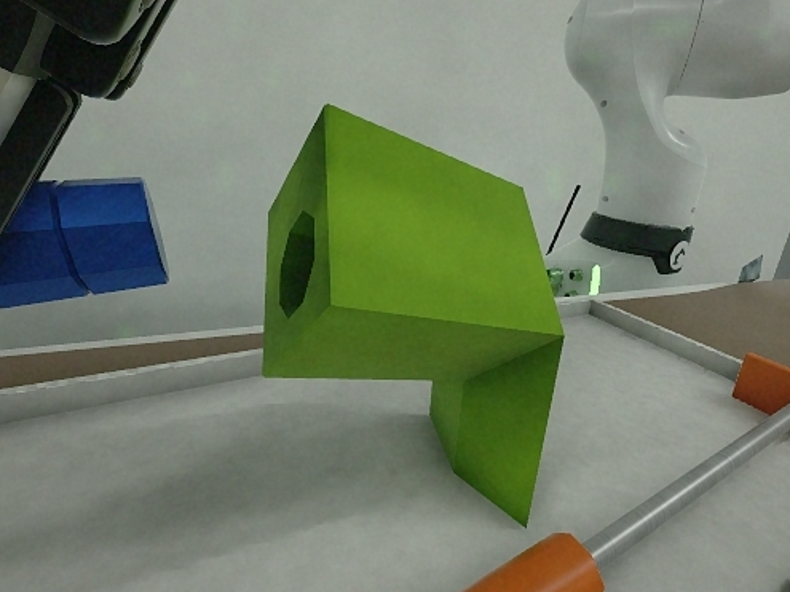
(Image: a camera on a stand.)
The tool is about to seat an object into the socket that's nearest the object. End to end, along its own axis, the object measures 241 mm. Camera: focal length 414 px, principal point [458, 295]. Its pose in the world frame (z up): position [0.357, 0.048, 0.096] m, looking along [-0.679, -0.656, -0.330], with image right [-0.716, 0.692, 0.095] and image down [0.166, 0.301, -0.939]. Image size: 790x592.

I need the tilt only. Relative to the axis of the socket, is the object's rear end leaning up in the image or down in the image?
down

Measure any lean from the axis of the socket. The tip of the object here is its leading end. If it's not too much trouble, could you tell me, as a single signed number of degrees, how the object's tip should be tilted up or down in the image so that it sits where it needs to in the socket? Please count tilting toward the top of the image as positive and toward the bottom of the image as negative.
-20°

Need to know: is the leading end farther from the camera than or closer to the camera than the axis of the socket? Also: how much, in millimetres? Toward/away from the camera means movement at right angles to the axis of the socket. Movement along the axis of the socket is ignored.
farther, 4.9 mm

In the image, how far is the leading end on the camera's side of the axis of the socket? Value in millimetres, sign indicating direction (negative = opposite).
-4.9

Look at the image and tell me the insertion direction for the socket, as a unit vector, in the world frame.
[-0.95, 0.19, -0.26]

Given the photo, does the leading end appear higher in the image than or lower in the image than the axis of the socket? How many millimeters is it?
higher, 1.2 mm

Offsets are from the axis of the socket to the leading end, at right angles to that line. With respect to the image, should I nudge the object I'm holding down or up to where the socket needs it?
down

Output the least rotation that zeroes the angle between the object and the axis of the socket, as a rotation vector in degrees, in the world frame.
[-4, -20, 0]

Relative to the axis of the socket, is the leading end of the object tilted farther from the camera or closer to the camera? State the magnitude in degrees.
closer, 4°

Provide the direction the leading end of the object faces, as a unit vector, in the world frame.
[-0.98, 0.19, 0.09]

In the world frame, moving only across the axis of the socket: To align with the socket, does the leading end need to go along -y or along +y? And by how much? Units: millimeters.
+y, 4.9 mm
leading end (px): [157, 230]
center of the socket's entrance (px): [295, 263]
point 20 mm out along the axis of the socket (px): [162, 239]
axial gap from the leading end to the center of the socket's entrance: 20.7 mm
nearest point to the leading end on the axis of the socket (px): [156, 238]
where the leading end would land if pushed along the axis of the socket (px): [289, 256]
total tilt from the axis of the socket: 20°
